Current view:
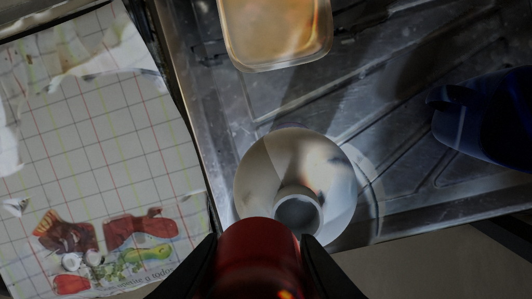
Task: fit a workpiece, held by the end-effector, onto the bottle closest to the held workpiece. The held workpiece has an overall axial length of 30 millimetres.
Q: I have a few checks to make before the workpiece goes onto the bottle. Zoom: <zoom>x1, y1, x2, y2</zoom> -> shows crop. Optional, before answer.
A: <zoom>160, 89, 370, 299</zoom>
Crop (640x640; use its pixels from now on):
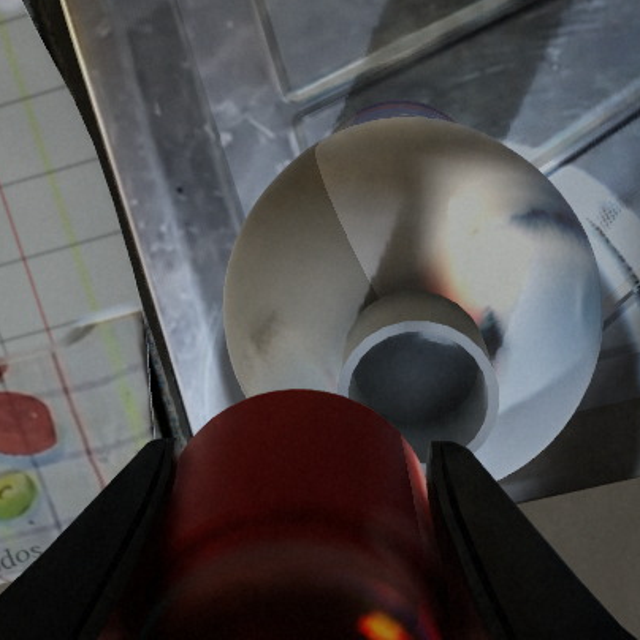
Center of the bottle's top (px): [417, 398]
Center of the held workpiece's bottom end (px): [298, 500]
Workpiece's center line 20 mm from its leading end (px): [294, 633]
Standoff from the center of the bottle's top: 27.2 mm
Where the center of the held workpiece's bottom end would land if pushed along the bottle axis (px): [318, 404]
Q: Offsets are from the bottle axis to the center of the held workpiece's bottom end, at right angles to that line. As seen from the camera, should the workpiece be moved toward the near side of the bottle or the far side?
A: near
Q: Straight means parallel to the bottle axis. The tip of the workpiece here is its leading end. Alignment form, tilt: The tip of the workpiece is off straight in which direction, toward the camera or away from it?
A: The tip is off straight by 5° toward the camera.
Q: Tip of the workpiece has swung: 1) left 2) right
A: 1
